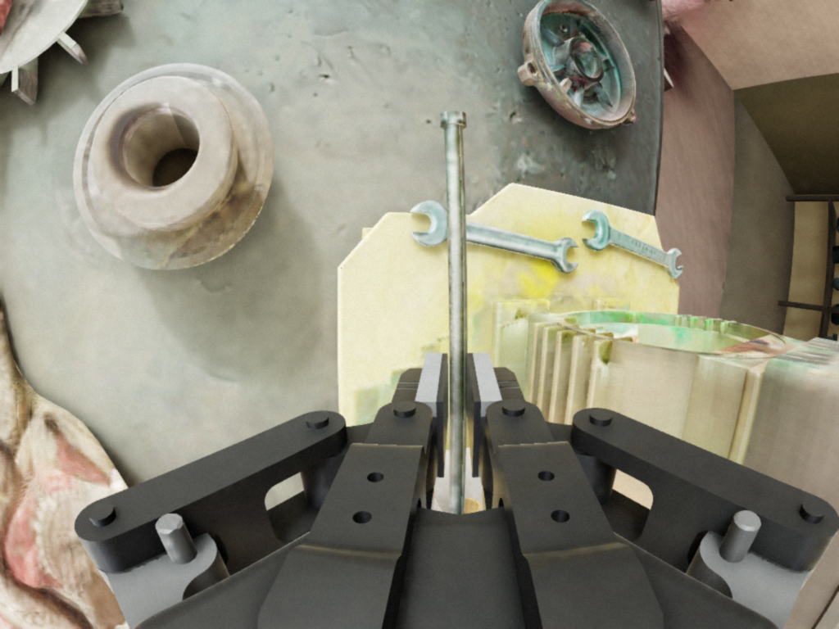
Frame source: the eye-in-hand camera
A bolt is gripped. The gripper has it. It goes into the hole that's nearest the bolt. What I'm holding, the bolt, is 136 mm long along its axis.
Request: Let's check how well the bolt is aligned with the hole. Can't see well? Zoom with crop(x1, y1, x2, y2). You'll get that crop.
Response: crop(400, 430, 530, 560)
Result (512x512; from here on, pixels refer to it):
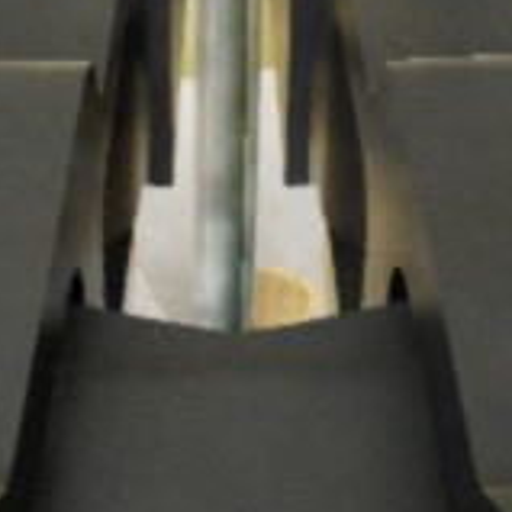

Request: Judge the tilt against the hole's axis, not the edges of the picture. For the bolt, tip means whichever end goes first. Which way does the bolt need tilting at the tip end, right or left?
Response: Left

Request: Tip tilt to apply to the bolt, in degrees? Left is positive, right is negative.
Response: +2°

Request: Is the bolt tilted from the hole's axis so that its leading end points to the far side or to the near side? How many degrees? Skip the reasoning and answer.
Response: 3° to the far side

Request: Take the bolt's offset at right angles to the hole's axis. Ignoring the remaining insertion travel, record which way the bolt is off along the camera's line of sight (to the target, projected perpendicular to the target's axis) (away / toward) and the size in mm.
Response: Toward, 6.1 mm

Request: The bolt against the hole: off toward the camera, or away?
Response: toward the camera
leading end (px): (223, 317)
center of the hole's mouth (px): (257, 298)
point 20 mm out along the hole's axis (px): (270, 122)
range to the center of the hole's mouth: 16.3 cm
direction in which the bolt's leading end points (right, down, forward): [0.02, 0.99, 0.16]
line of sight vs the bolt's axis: 53°
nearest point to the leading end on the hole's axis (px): (258, 284)
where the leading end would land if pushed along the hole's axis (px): (222, 330)
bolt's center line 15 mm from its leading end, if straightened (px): (232, 183)
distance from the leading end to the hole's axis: 6.8 mm
